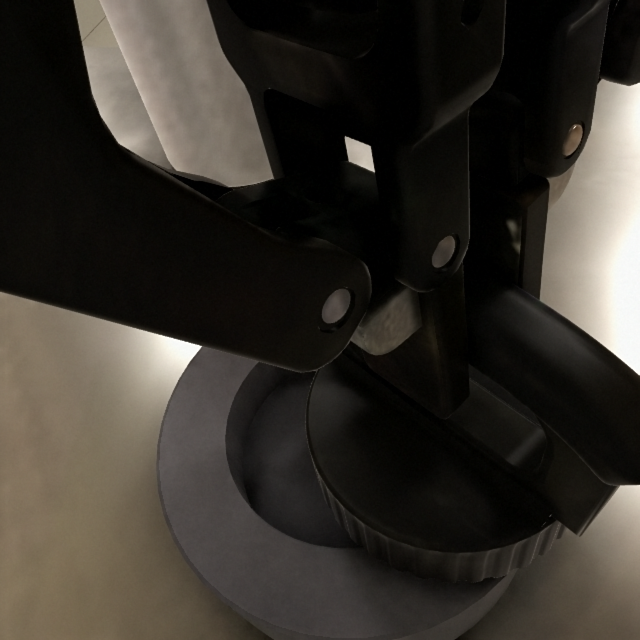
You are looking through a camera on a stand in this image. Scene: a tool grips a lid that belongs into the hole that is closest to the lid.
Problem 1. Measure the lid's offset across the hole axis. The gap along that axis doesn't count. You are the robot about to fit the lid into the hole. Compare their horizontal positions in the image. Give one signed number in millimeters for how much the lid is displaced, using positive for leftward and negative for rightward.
-26.1 mm
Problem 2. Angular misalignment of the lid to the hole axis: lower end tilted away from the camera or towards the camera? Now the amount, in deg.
1° towards
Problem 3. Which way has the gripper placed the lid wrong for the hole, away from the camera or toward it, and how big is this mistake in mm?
Toward the camera, 10.7 mm.
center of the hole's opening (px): [346, 421]
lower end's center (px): [444, 446]
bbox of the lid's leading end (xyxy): [315, 341, 585, 583]
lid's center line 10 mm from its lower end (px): [445, 429]
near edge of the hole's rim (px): [352, 549]
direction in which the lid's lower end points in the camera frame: [0.15, 0.61, 0.78]
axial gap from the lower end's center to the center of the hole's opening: 1.9 mm
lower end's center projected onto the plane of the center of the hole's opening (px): [444, 449]
